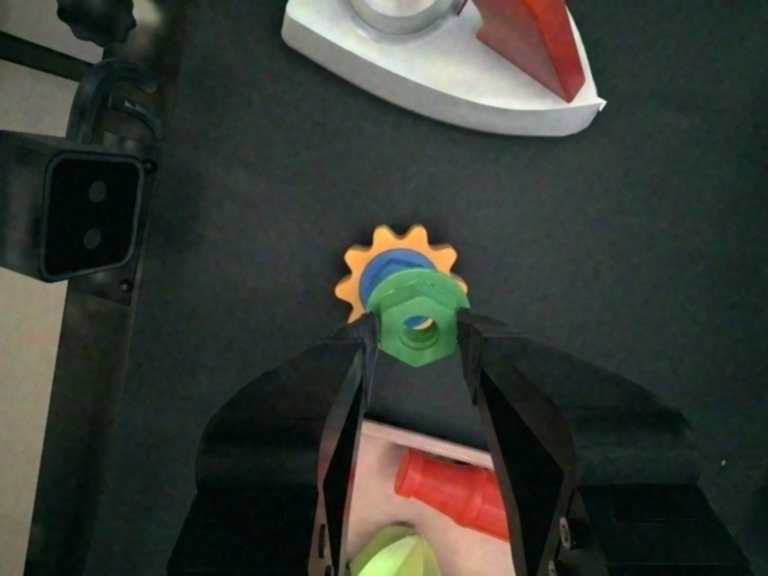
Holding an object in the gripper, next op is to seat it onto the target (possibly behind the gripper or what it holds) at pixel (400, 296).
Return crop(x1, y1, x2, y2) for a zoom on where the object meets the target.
crop(350, 250, 510, 410)
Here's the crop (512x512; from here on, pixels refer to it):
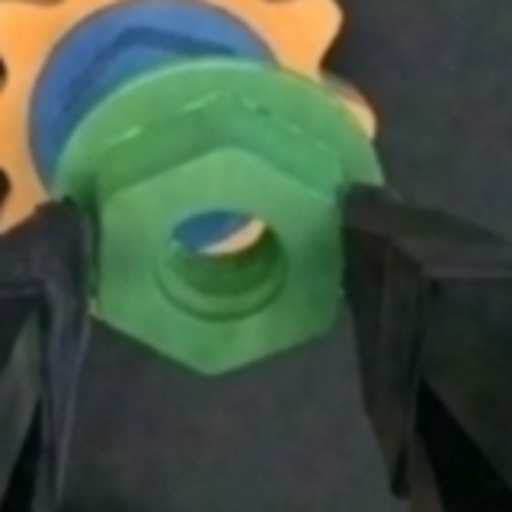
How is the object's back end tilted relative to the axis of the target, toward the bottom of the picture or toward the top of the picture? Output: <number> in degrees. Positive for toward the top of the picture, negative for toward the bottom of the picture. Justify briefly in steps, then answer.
Leading end at [216, 200]
10 mm back along its center line: [219, 254]
If it were straight, that would be at [220, 229]
The difference has a component of 26.2 px toward the bottom of the picture
At about 9.7 px/mm, that's 26.2 / 9.7 = 2.7 mm
Its back end leans asin(2.7 / 10) = 16° that way, so its leading end points toward the top of the picture
Answer: -16
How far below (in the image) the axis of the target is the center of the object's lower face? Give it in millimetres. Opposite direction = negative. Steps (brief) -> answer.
Leading end at [216, 200], target at [162, 149]
Gap along the axis ≈ 23.9 mm
Pushed straight on, it lands at [208, 143]
Its miss has a component of 6.1 px toward the top of the picture
Scale that way ≈ 8.05 px/mm
Offset = 6.1 / 8.05 = 0.8 mm
Answer: -0.8
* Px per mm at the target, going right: 8.3
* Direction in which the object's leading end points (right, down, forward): [0.03, -0.49, 0.87]
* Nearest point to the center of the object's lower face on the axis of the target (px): [162, 206]
